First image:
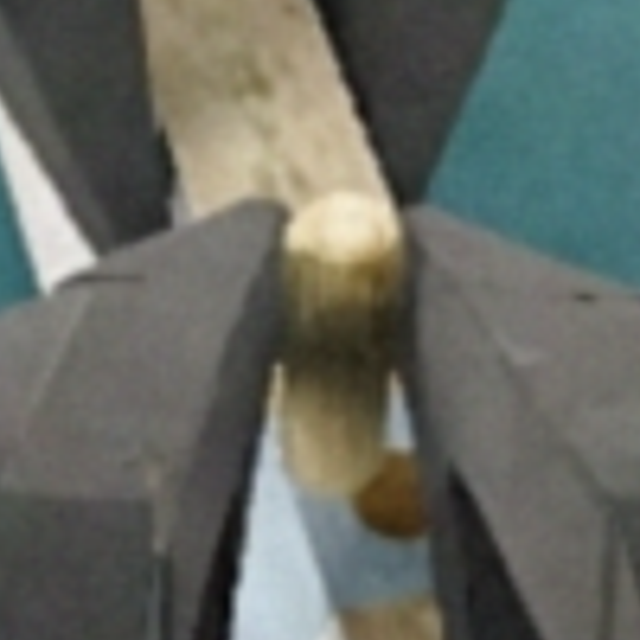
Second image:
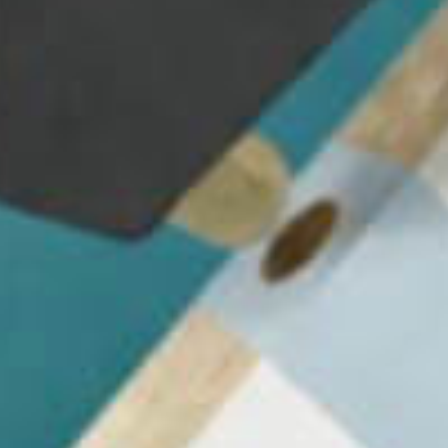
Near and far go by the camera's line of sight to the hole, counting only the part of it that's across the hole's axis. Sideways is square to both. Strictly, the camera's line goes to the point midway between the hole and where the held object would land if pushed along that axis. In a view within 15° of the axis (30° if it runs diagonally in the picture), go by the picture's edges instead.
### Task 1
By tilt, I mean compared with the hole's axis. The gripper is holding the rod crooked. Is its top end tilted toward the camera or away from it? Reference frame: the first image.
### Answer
away
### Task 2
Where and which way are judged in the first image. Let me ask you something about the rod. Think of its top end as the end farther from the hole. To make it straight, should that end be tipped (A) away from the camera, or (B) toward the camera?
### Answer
B
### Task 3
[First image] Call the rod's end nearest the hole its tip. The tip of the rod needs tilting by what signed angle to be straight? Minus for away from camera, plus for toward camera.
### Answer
-5°
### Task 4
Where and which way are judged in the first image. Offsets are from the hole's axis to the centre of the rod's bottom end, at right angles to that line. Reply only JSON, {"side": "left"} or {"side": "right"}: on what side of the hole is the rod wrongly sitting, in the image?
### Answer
{"side": "left"}
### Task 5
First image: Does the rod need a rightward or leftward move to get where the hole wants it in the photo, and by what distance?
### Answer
Rightward, 5.6 mm
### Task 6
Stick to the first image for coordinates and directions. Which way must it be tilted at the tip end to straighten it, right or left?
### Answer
left
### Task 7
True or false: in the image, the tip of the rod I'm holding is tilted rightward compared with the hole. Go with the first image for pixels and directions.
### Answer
True
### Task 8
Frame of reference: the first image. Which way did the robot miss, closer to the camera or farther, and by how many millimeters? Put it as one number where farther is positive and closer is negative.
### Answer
-3.8 mm
